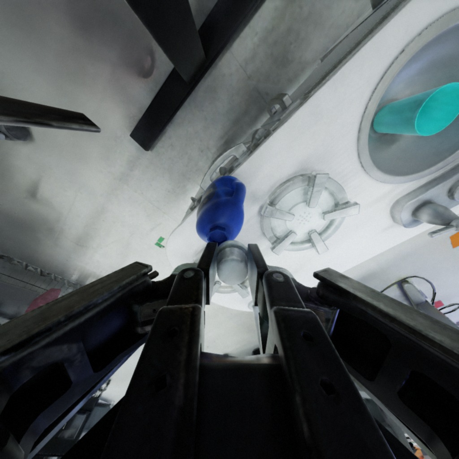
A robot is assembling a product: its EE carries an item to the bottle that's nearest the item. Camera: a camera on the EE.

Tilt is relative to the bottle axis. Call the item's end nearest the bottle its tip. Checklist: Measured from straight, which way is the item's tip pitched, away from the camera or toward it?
The tip is pitched 14° away from the camera.
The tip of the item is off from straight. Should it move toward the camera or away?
toward
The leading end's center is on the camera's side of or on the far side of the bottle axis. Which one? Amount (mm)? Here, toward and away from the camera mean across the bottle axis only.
Camera's side, 1.1 mm
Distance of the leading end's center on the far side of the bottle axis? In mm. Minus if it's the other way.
-1.1
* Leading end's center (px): (231,255)
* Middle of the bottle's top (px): (218,239)
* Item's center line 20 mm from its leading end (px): (232,269)
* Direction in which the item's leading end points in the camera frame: [0.00, -0.29, 0.96]
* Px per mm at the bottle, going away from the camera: 0.9
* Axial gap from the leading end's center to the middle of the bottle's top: 22.4 mm
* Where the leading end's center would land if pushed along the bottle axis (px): (231,238)
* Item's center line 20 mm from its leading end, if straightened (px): (232,275)
